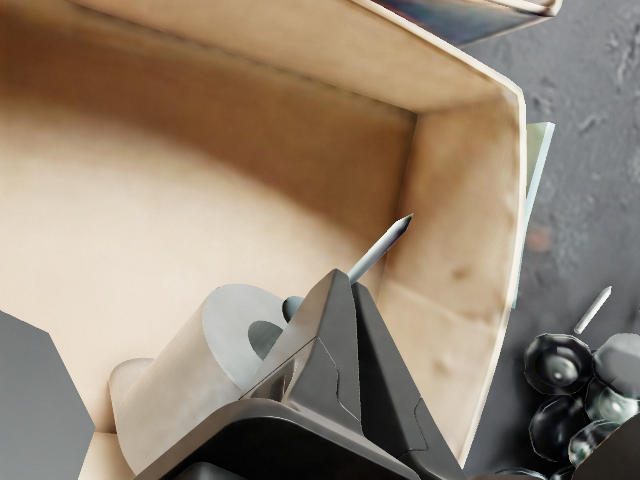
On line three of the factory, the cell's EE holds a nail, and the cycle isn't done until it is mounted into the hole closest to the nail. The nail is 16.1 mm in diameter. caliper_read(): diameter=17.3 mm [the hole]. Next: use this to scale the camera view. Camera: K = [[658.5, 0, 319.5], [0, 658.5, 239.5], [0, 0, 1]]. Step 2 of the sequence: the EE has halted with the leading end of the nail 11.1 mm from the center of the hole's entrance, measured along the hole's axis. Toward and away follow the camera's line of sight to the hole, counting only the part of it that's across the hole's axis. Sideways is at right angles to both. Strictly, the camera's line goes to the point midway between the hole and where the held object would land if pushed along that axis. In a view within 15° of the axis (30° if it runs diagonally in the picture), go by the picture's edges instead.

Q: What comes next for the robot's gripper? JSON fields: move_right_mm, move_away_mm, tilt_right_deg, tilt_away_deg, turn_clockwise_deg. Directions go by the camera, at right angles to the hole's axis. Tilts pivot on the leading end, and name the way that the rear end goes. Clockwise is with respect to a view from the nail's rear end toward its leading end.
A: {"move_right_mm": -1.7, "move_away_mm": 0.2, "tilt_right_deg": 0, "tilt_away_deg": -1, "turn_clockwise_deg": 0}
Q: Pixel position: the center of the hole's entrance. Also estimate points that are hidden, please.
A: (275, 346)
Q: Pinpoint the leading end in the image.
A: (305, 324)
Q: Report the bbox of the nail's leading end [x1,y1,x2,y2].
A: [279, 300, 330, 349]
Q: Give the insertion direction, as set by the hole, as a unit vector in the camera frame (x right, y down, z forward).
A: [-0.61, 0.68, 0.41]
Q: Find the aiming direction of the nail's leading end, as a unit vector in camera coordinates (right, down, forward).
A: [-0.61, 0.68, 0.40]
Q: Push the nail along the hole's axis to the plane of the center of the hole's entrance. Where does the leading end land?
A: (279, 351)
